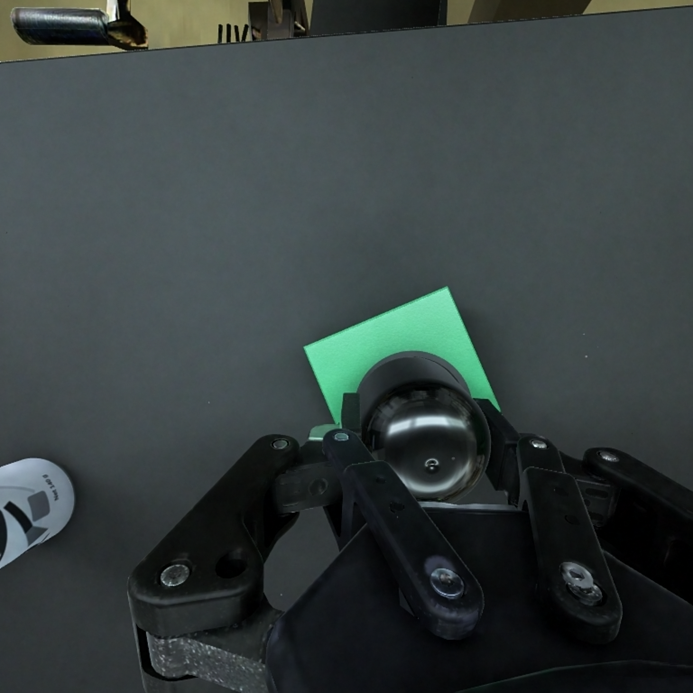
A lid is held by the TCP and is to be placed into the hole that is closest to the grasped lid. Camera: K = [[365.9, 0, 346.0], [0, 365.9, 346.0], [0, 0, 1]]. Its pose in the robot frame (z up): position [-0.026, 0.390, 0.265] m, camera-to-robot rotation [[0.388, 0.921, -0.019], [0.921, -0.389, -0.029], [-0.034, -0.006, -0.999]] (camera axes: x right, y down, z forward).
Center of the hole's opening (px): x=413, y=409
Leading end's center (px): x=408, y=409
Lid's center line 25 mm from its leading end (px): x=417, y=431
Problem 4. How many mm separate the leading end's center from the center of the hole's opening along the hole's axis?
Unclear from nearly end-on: probably 0 to 13 mm. A side view would settle it.
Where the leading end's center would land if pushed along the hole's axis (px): x=406, y=407
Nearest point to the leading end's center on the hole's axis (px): x=414, y=411
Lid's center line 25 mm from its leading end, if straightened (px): x=416, y=418
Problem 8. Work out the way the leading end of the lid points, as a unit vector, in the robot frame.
[-0.21, 0.06, -0.98]
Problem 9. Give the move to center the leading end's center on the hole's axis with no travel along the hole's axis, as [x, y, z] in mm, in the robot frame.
[2.4, 2.4, 0.0]
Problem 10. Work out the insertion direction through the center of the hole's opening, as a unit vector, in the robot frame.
[0.00, 0.00, -1.00]
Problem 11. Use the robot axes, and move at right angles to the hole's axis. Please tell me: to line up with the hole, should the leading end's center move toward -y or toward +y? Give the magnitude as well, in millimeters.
2.4 mm +y
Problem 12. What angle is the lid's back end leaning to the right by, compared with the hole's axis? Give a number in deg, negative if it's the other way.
1
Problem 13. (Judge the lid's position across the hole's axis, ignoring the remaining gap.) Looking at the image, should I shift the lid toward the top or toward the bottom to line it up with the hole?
Shift it toward the bottom of the image.
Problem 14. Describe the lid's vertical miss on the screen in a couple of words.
Too far up
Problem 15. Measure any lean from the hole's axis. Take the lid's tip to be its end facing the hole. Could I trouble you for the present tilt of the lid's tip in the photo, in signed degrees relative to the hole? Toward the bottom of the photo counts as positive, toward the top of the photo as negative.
-13°
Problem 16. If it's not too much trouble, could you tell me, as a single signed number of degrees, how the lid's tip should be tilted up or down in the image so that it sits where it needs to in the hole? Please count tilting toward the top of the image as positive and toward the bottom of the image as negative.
-13°
